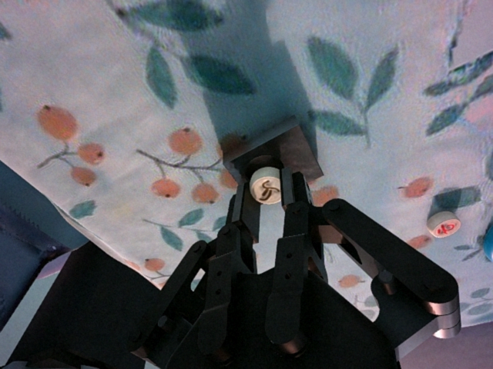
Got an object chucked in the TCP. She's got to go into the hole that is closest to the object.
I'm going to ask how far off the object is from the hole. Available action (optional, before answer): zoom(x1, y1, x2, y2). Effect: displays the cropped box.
zoom(220, 110, 320, 210)
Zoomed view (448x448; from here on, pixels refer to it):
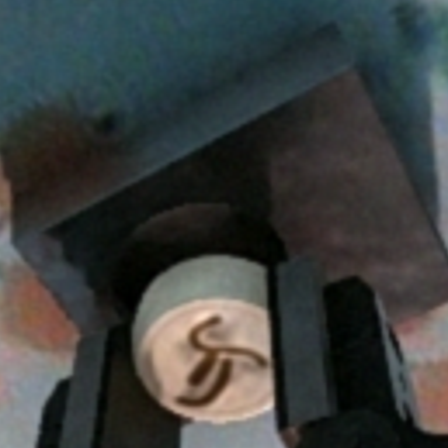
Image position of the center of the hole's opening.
(200, 281)
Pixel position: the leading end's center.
(217, 319)
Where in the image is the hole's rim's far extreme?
(216, 350)
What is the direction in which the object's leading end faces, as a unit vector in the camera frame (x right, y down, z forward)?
[0.07, -0.61, 0.79]
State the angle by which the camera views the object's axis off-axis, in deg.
37
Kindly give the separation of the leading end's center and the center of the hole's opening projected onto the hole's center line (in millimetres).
4.0
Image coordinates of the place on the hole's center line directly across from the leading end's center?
(203, 296)
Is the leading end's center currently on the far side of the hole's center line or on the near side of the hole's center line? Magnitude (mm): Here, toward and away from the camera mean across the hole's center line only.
4.9 mm to the far side
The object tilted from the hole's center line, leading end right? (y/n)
Yes
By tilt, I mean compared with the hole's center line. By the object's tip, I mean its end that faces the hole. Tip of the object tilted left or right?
Right
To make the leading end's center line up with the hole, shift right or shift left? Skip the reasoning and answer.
Left
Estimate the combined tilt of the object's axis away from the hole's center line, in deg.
8
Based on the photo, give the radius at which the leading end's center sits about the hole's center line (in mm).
5.1
